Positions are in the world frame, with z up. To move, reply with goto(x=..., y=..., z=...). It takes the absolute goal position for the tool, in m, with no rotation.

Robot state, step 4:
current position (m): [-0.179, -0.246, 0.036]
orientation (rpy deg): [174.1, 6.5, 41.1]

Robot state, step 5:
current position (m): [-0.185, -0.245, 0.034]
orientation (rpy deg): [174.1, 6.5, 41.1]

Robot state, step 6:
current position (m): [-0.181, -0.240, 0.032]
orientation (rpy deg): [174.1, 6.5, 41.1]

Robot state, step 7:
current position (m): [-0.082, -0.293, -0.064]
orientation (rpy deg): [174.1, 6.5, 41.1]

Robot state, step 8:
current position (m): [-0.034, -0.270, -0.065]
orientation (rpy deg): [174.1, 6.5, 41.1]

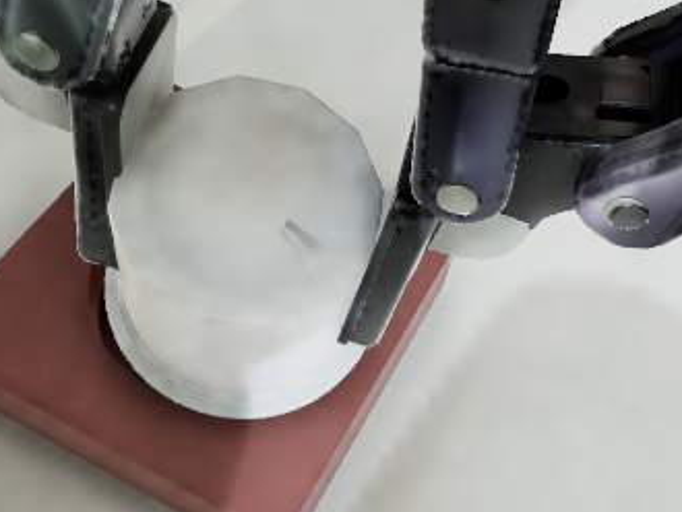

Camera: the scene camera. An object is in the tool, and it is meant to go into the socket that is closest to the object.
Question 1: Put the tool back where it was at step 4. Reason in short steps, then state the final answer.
Now at [-0.034, -0.270, -0.065]
Move by [-0.145, 0.024, 0.101]
x: -0.034 - 0.145 = -0.179
y: -0.270 + 0.024 = -0.246
z: -0.065 + 0.101 = 0.036
=> goto(x=-0.179, y=-0.246, z=0.036)
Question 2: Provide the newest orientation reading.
[174.1, 6.5, 41.1]
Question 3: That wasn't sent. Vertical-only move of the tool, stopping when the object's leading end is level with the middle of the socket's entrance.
goto(x=-0.034, y=-0.270, z=-0.072)
